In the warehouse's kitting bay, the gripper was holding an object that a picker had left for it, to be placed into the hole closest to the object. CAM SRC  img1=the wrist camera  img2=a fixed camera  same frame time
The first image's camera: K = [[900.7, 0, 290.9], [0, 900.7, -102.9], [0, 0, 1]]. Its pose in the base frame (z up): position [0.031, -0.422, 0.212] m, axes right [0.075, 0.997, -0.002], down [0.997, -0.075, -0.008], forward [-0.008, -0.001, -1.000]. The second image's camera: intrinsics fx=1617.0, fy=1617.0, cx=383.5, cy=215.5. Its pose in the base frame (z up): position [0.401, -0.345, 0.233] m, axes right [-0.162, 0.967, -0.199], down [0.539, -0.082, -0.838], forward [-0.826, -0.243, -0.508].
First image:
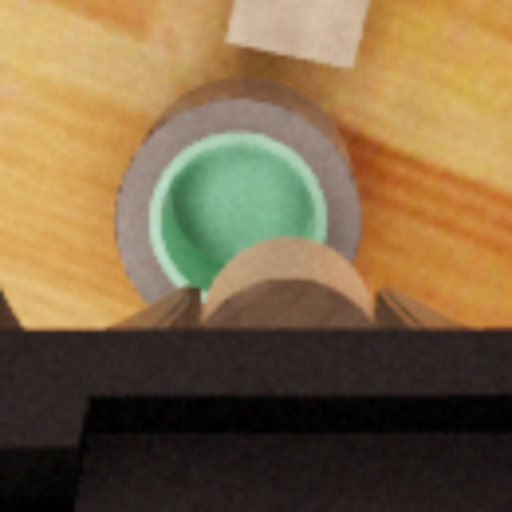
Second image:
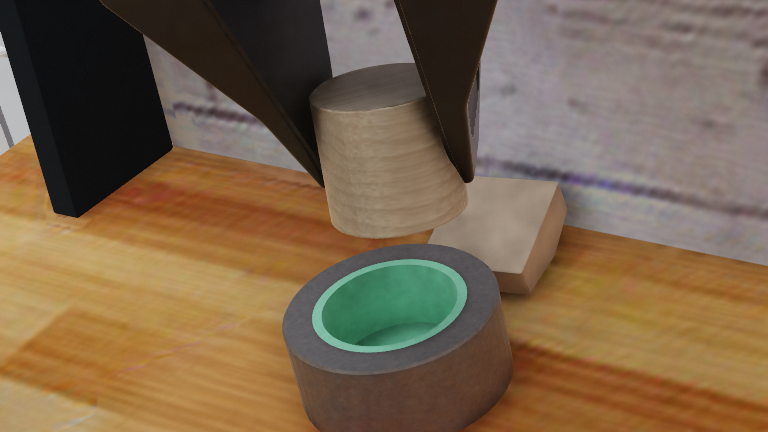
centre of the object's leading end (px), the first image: (288, 327)
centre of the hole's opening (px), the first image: (237, 221)
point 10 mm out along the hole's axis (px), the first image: (234, 238)
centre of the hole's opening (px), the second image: (389, 304)
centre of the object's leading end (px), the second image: (399, 210)
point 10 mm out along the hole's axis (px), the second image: (380, 269)
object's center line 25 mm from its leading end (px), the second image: (382, 103)
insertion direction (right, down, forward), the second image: [0.20, 0.84, 0.51]
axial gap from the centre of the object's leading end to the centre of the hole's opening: 31 mm
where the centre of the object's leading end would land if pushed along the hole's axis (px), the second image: (425, 322)
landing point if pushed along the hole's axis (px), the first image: (289, 258)

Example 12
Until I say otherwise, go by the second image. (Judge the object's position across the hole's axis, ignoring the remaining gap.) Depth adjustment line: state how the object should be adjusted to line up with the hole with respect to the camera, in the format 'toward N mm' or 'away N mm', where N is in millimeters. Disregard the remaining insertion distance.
away 11 mm

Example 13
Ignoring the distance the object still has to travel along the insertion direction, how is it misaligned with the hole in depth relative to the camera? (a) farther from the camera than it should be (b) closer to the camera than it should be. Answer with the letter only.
b

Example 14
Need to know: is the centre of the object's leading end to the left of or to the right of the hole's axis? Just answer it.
right

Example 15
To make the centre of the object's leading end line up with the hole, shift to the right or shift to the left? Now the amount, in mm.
left, 7 mm

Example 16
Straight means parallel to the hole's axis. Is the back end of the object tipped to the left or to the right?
right

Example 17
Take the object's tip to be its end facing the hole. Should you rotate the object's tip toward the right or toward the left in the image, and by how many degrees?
Toward the right, 3°

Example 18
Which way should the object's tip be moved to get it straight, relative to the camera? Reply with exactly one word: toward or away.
away

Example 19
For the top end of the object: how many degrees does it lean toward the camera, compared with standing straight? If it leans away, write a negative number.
-8°
